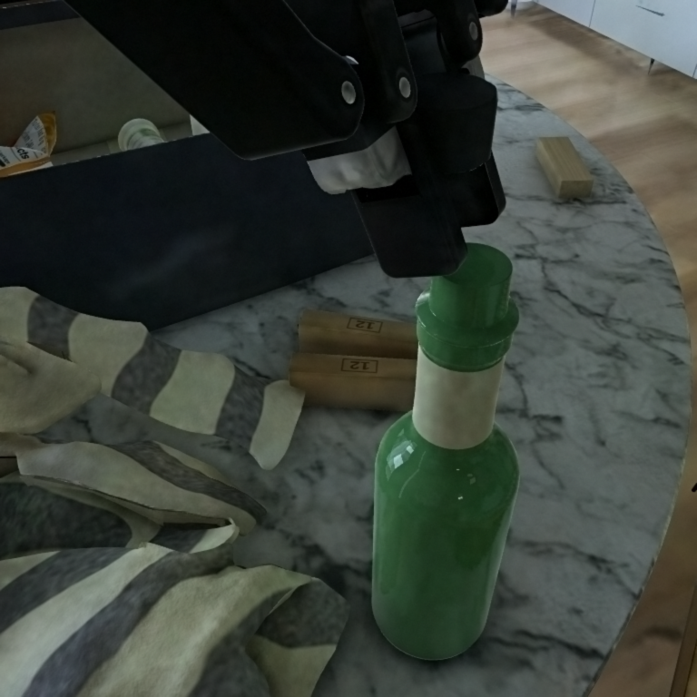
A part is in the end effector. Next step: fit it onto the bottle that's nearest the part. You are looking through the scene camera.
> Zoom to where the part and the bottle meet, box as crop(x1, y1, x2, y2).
crop(170, 0, 520, 350)
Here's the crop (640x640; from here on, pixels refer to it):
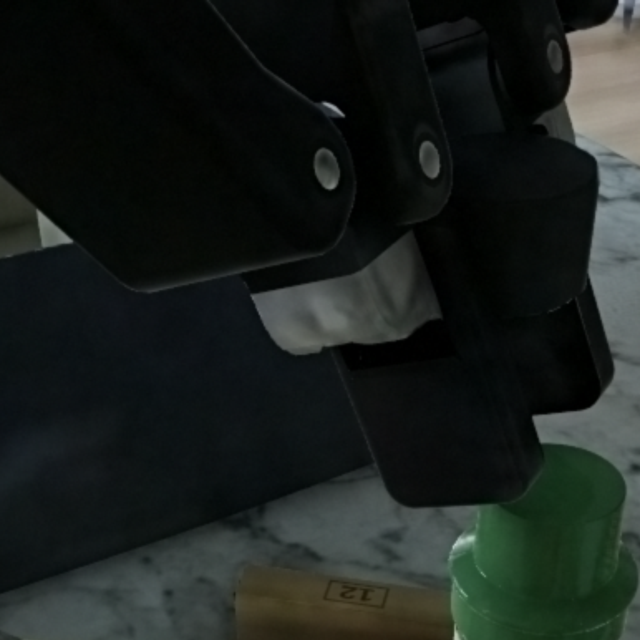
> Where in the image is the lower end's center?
(497, 277)
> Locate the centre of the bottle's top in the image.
(554, 482)
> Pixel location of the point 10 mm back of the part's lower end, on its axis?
(503, 202)
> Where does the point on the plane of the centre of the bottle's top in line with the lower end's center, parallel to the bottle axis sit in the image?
(481, 467)
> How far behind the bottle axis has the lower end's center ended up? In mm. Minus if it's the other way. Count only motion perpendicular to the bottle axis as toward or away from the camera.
+2.0
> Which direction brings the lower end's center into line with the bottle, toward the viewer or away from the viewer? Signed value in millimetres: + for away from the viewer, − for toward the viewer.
-2.0
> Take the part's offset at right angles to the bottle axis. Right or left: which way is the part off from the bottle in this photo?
It's off to the left.
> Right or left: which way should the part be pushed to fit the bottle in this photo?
It should be pushed to the right.
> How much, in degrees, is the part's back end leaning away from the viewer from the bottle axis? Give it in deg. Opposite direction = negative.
0
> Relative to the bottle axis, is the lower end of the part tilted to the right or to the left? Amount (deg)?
1 degree right
